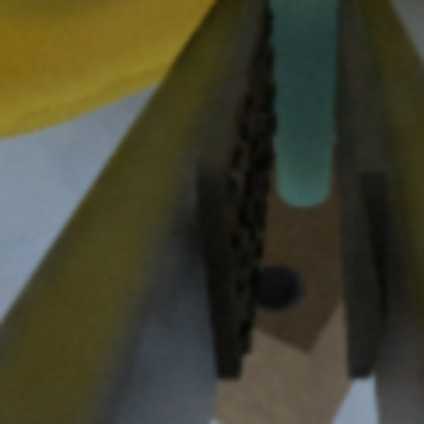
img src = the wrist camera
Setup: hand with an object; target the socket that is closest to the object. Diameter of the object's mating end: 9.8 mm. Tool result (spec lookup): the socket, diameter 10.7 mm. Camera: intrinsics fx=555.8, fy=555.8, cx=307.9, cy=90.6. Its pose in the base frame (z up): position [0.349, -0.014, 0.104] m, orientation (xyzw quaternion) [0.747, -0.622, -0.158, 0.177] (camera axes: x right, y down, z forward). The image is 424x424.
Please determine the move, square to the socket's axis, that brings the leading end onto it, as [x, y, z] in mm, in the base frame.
[-1.0, 6.1, -7.4]

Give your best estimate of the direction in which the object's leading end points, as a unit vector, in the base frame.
[-0.98, -0.17, -0.04]

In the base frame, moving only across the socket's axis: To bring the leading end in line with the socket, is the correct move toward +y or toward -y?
+y

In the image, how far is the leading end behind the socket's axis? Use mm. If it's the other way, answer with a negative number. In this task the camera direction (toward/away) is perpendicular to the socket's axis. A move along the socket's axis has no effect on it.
-7.7

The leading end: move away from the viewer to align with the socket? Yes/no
Yes

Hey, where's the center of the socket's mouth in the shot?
[274, 287]

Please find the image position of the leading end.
[304, 190]

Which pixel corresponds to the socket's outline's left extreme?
[248, 288]

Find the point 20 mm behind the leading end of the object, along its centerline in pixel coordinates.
[303, 91]

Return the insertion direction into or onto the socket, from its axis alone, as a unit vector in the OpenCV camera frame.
[-0.01, 0.89, 0.46]

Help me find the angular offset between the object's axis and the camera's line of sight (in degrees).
50

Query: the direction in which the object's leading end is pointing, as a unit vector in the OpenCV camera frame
[0.00, 0.87, 0.49]

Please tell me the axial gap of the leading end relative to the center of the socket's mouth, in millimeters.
31.6

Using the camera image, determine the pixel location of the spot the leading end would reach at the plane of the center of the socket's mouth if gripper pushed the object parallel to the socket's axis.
[302, 316]

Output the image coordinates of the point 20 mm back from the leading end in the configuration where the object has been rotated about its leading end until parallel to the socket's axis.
[305, 89]
